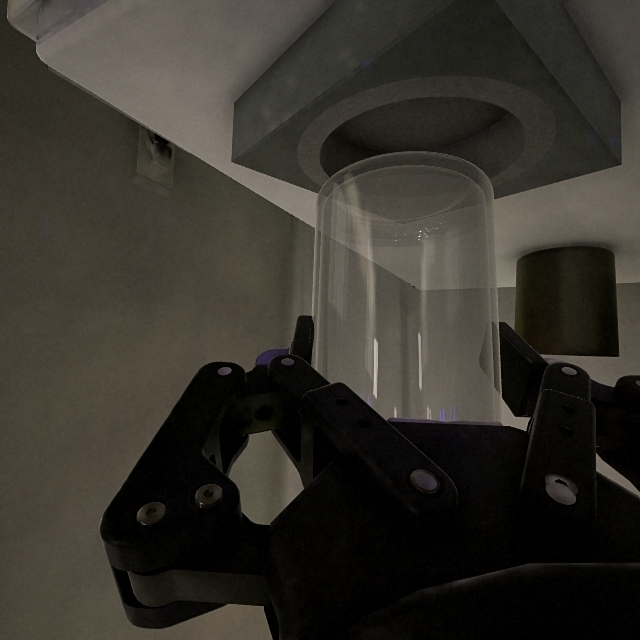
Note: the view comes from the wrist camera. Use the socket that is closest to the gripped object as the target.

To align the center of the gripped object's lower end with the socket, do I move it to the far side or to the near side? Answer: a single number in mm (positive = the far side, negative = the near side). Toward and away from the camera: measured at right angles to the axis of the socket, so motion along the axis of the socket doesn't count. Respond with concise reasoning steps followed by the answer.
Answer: Leading end at (400, 193), socket at (416, 159)
Gap along the axis ≈ 5.9 mm
Pushed straight in, it lands at (400, 180)
Its miss has a component of 19.9 px to the far side
Scale that way ≈ 1.08 px/mm
Offset = 19.9 / 1.08 = 18.4 mm
Answer: -18.4

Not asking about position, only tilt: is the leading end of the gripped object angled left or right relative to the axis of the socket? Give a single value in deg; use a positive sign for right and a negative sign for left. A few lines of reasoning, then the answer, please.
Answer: Leading end at (400, 193)
50 mm back along its center line: (400, 305)
If it were straight, that would be at (398, 306)
The difference has a component of 2.4 px right
At about 2.39 px/mm, that's 2.4 / 2.39 = 1.0 mm
Its back end leans asin(1.0 / 50) = 1° that way, so its leading end points left
Answer: -1

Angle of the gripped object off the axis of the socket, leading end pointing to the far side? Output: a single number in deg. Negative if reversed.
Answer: 5

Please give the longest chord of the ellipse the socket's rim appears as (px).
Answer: 208 px

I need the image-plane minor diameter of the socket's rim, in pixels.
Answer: 98 px

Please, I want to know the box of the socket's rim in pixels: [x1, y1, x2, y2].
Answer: [319, 96, 526, 197]

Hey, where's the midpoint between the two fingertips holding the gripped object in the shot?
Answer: (395, 329)

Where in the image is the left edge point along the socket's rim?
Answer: (321, 166)

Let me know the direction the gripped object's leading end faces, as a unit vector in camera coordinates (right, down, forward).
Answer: [0.03, -0.99, 0.14]

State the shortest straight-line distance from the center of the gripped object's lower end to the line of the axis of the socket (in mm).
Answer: 19.3 mm
